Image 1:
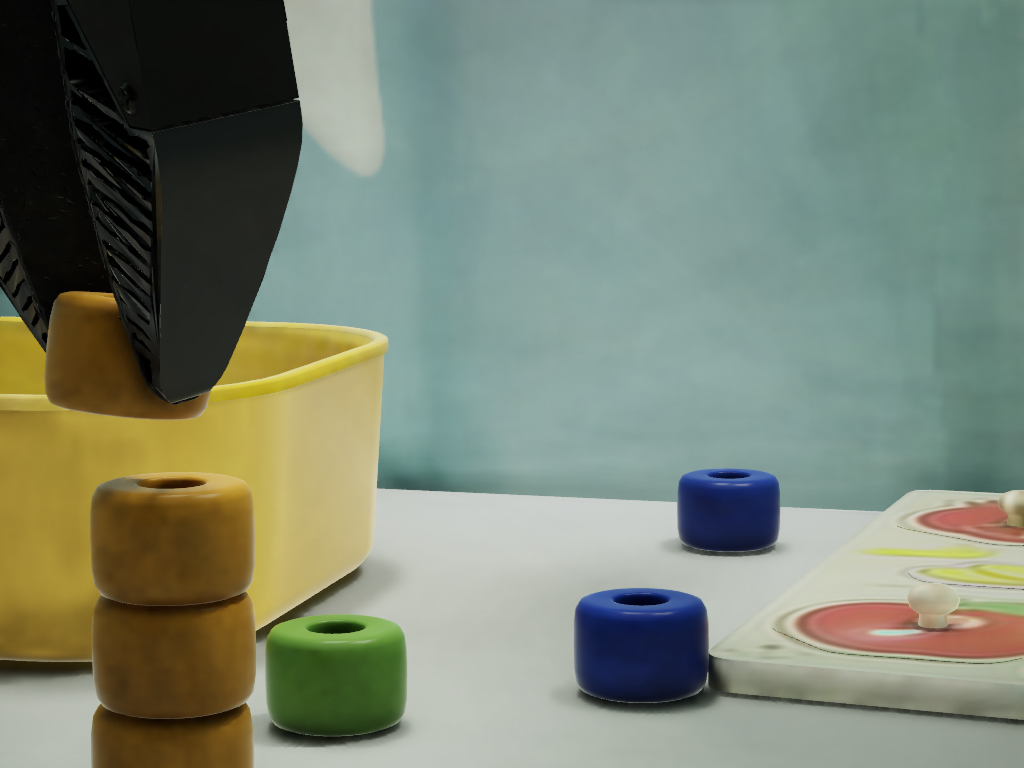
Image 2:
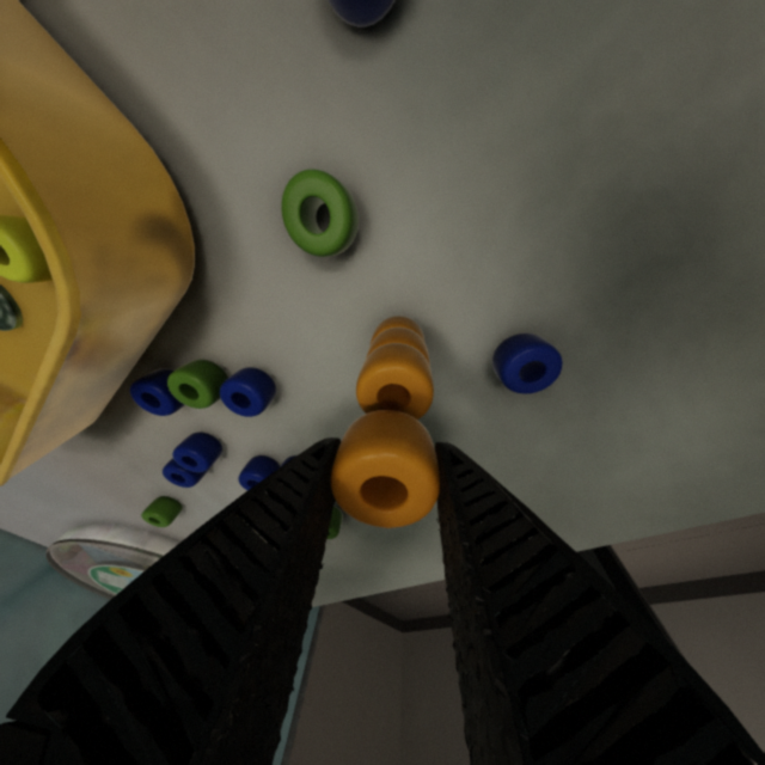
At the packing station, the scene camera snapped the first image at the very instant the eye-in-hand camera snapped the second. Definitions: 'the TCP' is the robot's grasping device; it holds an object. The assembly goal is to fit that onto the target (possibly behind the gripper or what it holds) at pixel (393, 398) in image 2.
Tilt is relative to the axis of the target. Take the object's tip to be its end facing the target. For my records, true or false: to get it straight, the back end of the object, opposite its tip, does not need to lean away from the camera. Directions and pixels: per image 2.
False
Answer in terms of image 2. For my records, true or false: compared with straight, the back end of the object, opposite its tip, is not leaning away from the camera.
True
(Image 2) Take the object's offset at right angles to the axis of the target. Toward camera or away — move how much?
8.2 mm toward the camera.
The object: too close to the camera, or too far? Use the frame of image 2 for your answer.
Too far
